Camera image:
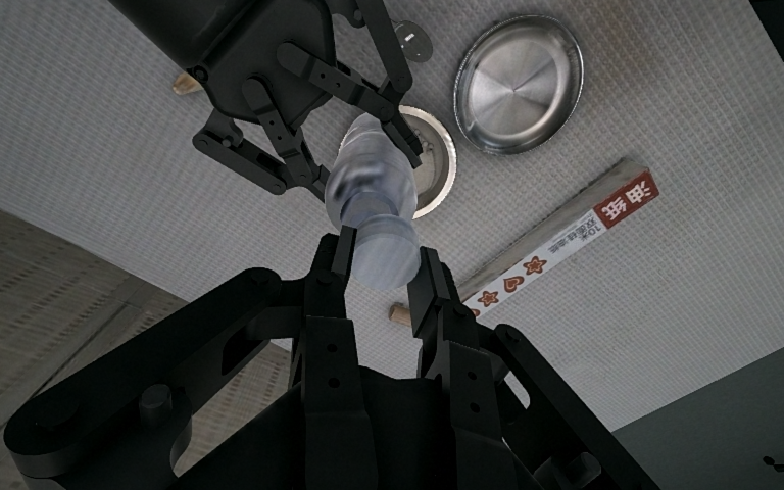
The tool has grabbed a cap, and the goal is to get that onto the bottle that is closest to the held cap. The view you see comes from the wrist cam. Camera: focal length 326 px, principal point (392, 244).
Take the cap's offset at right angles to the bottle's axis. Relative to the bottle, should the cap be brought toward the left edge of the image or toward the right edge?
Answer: It should be brought toward the left edge.
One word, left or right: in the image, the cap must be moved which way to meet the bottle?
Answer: left
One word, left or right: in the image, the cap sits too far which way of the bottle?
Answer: right
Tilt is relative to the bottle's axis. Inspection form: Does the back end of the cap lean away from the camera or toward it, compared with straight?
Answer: The back end leans 4.3° away from the camera.
